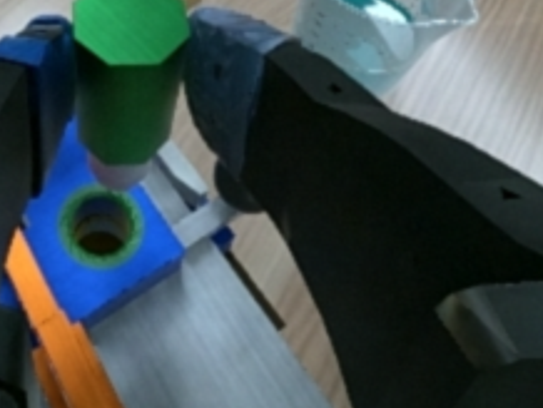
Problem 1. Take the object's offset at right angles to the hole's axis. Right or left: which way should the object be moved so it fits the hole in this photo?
left
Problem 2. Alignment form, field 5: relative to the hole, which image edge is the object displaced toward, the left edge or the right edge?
Right edge
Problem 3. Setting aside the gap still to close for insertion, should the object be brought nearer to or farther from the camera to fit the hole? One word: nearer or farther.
nearer
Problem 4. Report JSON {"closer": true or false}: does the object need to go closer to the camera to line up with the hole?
{"closer": true}
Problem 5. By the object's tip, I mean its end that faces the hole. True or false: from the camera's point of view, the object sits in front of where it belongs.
False
